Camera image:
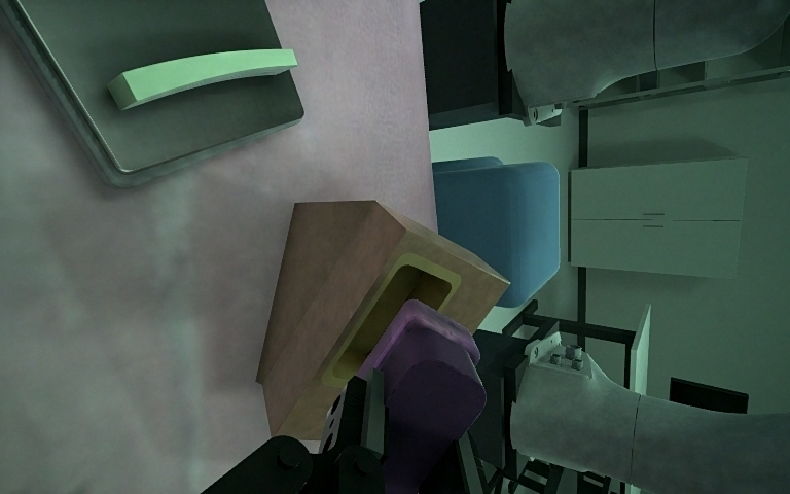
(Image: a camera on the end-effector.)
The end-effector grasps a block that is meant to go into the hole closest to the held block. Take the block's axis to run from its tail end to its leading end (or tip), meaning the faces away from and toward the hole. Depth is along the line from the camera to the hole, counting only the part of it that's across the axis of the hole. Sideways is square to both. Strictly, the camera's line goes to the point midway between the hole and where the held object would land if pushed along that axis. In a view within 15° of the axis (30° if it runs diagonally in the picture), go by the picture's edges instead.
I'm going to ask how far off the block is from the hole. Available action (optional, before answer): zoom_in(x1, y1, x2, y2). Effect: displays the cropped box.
zoom_in(260, 204, 550, 494)
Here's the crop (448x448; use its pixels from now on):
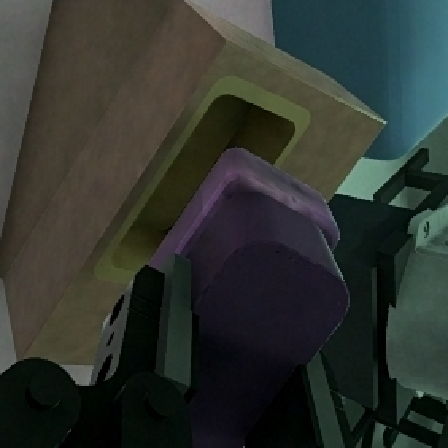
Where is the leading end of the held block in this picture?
(217, 259)
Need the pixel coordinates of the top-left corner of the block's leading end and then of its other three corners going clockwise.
(230, 139), (329, 196), (205, 366), (108, 319)
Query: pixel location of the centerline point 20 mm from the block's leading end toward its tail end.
(222, 307)
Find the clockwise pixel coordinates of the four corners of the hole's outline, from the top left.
(220, 89), (301, 125), (192, 280), (104, 266)
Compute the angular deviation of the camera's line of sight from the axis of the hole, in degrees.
47
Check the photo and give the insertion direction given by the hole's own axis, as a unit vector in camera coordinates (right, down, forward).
[-0.41, -0.45, 0.79]
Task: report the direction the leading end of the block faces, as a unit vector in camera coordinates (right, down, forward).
[-0.05, -0.25, 0.97]
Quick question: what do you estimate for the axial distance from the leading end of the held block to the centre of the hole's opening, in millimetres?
25.1
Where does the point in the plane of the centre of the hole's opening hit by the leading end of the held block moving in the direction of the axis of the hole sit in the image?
(182, 201)
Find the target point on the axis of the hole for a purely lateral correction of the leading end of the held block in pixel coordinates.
(241, 250)
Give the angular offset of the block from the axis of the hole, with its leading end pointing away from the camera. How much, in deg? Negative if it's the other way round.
23
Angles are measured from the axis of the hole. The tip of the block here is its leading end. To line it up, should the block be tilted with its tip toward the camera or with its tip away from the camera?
Tilt it 23° with its tip toward the camera.
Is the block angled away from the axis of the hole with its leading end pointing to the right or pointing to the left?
Right
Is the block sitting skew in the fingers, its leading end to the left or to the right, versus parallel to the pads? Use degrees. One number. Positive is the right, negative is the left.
0
